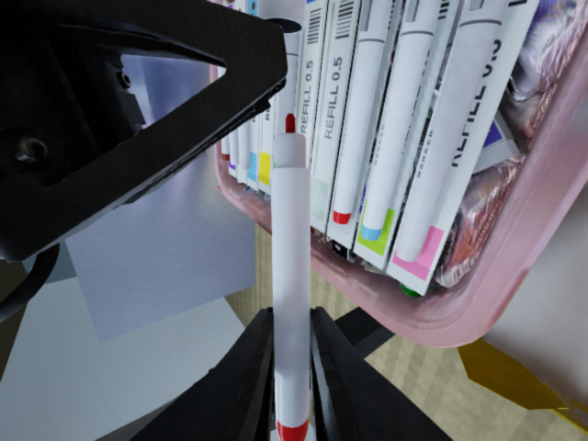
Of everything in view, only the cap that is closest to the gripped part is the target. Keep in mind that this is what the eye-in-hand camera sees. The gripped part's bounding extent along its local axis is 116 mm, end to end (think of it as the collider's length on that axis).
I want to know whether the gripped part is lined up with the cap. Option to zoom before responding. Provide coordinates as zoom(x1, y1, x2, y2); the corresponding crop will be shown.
zoom(120, 0, 450, 330)
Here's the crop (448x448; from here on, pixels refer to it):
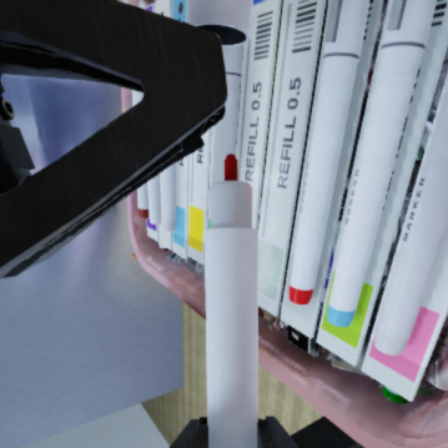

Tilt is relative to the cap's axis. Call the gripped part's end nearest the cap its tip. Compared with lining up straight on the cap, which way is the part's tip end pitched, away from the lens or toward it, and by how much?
Away from the lens, 15°

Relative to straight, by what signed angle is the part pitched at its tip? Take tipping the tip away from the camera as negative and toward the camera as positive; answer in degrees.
-15°

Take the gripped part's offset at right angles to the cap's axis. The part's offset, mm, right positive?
3.9 mm

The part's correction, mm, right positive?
-3.9 mm

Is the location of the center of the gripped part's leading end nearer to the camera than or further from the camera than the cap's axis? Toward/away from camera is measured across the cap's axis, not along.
Further

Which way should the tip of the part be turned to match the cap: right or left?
Right
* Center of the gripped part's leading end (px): [231, 153]
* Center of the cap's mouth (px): [218, 35]
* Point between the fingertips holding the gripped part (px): [233, 436]
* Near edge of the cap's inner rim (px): [218, 24]
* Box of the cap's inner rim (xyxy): [190, 24, 246, 45]
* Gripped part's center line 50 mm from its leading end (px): [232, 357]
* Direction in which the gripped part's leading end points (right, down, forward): [0.00, -0.99, -0.12]
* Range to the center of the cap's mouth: 8.8 cm
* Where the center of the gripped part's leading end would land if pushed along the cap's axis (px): [236, 42]
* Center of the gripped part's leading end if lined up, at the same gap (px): [214, 152]
